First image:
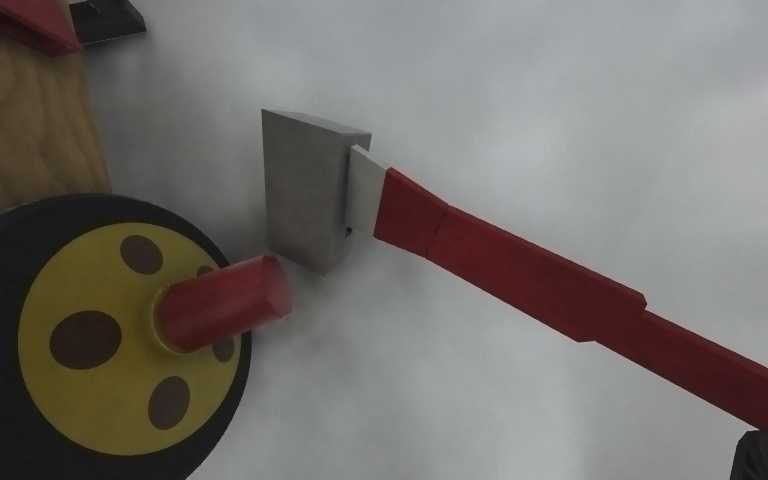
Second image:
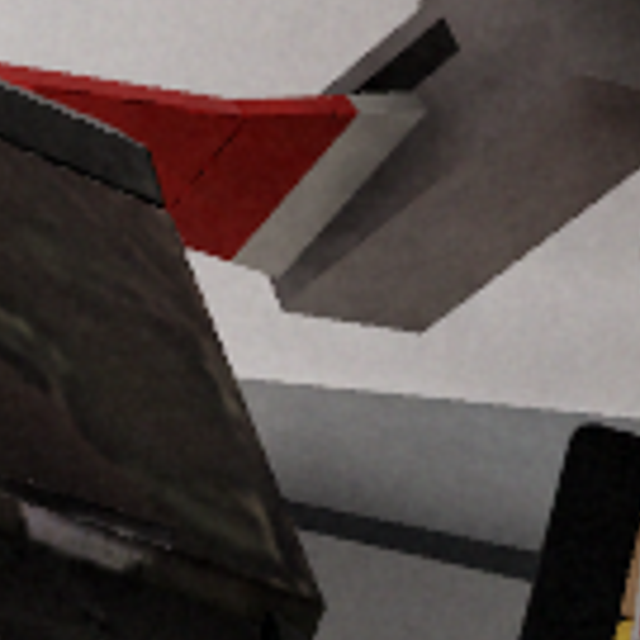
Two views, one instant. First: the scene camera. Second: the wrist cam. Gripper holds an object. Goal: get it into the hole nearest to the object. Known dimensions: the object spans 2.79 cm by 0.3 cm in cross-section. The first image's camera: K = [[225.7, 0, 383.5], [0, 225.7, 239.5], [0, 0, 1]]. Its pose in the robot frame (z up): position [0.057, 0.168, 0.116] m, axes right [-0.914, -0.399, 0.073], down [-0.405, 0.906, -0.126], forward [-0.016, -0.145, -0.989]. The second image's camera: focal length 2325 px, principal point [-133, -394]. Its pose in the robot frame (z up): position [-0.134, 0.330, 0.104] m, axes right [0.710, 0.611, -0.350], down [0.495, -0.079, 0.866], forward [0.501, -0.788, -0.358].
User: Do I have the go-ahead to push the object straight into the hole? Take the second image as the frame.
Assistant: No. Tilt the object's rear end 2.6° toward the top of the picture and 7.7° to the far side, pivoting on its leading end. Twist it 10.8° clockwise, as seen from its rear end. Shift the object 9 mm toward the top of the picture. Then slide it straight in.
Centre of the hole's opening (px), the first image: [354, 200]
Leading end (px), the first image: [349, 189]
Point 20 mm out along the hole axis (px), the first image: [406, 220]
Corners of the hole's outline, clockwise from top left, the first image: [357, 158], [364, 157], [351, 233], [345, 238]
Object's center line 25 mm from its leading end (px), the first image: [419, 225]
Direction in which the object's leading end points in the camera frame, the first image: [-0.84, -0.47, 0.28]
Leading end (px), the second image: [345, 186]
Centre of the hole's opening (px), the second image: [362, 107]
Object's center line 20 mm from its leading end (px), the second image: [243, 174]
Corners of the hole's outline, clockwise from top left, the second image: [270, 161], [443, 16], [460, 49], [285, 194]
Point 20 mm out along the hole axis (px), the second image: [245, 78]
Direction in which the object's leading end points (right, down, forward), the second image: [0.69, 0.24, 0.68]
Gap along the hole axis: 1 mm
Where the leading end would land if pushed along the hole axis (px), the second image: [350, 187]
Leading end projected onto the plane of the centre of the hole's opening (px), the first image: [346, 188]

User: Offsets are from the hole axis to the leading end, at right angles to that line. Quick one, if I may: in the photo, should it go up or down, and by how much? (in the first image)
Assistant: Down, 3 mm
